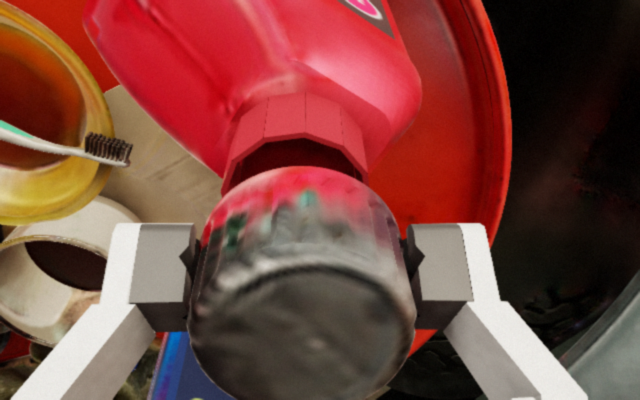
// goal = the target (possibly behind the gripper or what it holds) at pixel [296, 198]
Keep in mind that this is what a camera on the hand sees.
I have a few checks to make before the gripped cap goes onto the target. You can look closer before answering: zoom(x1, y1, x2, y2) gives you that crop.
zoom(60, 10, 450, 400)
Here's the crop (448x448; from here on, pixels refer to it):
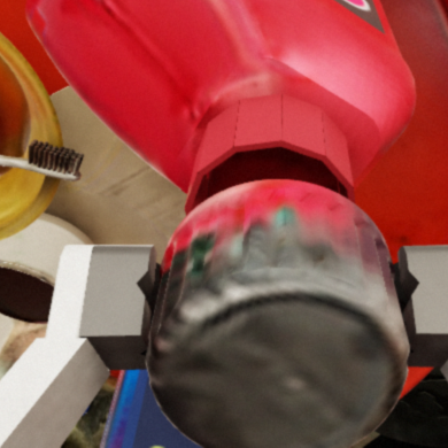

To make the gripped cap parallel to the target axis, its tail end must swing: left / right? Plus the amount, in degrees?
left, 1°

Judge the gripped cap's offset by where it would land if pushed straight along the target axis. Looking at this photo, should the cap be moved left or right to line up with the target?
It should be moved left.

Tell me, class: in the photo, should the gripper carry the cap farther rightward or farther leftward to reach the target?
It should carry it farther leftward.

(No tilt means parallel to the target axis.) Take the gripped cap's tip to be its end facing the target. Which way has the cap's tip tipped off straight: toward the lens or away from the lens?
Away from the lens, by 7°.
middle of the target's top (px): [271, 216]
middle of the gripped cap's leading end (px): [277, 283]
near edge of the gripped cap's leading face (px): [280, 179]
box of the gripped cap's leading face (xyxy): [160, 180, 392, 371]
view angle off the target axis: 36°
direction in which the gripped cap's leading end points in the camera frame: [-0.04, -0.48, 0.88]

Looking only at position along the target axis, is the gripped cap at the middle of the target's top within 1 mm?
no
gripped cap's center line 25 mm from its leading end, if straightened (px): [276, 388]
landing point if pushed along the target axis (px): [278, 214]
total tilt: 7°
